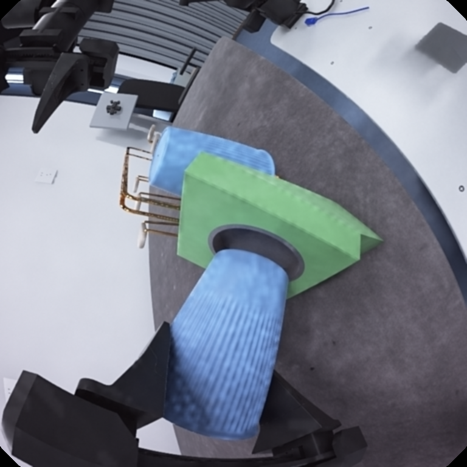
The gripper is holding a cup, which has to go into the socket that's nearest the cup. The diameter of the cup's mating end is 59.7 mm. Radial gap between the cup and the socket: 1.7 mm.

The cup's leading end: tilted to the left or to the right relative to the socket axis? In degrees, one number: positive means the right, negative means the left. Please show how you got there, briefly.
Leading end at [251, 269]
50 mm back along its center line: [227, 333]
If it were straight, that would be at [226, 332]
The difference has a component of 1.1 px to the right
At about 1.52 px/mm, that's 1.1 / 1.52 = 0.7 mm
Its tail end leans asin(0.7 / 50) = 1° that way, so its leading end points to the left
=> -1

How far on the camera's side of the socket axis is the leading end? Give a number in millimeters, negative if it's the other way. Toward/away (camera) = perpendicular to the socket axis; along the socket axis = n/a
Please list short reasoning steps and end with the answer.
Leading end at [251, 269], socket at [254, 258]
Gap along the axis ≈ 2.6 mm
Pushed straight in, it lands at [252, 266]
Its miss has a component of 8.3 px further from the camera
Scale that way ≈ 0.65 px/mm
Offset = 8.3 / 0.65 = 12.8 mm
=> -12.8

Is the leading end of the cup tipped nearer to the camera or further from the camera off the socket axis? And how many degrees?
Nearer, 3°

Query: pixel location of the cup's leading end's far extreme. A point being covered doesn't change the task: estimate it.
[246, 281]

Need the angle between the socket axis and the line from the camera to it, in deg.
61°

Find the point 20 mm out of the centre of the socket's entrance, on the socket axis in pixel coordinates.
[244, 283]

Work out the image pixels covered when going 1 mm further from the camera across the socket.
0.7

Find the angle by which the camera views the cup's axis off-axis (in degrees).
67°
